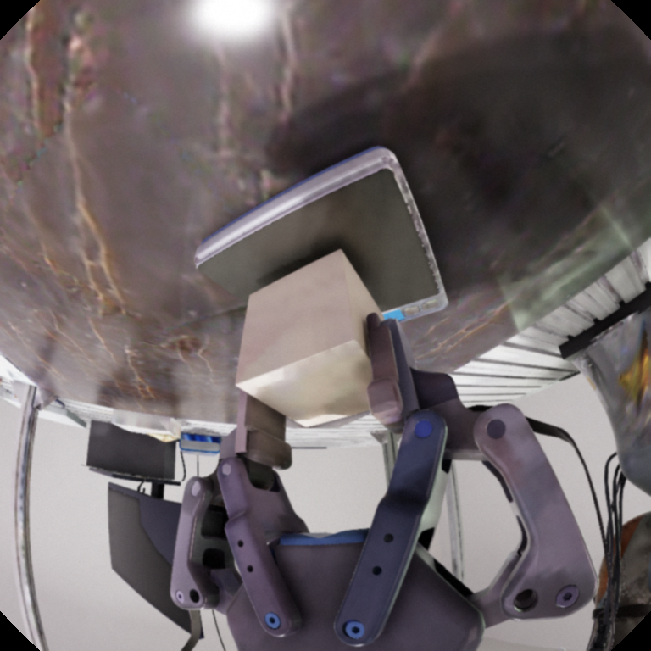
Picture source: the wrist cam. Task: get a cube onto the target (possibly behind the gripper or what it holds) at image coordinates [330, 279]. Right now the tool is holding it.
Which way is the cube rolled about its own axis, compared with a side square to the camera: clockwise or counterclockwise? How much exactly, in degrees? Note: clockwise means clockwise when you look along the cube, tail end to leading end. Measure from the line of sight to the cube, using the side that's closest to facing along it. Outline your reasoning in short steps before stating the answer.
Across its leading end, its midline runs from (279, 323) to (365, 285)
Square to the camera, that would run from (270, 308) to (369, 303)
So it's rolled about 28° counterclockwise
Answer: Counterclockwise, 28 degrees
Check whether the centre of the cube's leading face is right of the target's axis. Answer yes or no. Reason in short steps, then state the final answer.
Leading end at (319, 305), target at (330, 279)
Gap along the axis ≈ 11.5 mm
Pushed straight on, it lands at (318, 287)
Its miss has a component of 12.2 px left
Scale that way ≈ 1.95 px/mm
Offset = 12.2 / 1.95 = 6.3 mm
Answer: No
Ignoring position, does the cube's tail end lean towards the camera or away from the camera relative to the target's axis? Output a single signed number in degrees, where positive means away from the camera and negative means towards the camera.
-12
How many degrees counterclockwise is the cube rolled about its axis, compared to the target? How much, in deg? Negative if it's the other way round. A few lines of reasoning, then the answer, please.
Across its leading end, its midline runs from (279, 323) to (365, 285)
Matched to the target, that would run from (279, 323) to (365, 285)
So it's rolled about 0°
Answer: 0
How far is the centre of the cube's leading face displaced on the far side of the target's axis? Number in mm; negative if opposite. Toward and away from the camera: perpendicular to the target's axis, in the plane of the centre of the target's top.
5.5
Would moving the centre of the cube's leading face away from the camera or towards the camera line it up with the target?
Towards
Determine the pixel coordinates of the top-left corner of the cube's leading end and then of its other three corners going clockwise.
(249, 294), (340, 248), (383, 315), (304, 347)
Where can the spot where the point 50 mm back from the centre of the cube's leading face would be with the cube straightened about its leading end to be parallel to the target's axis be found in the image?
(326, 404)
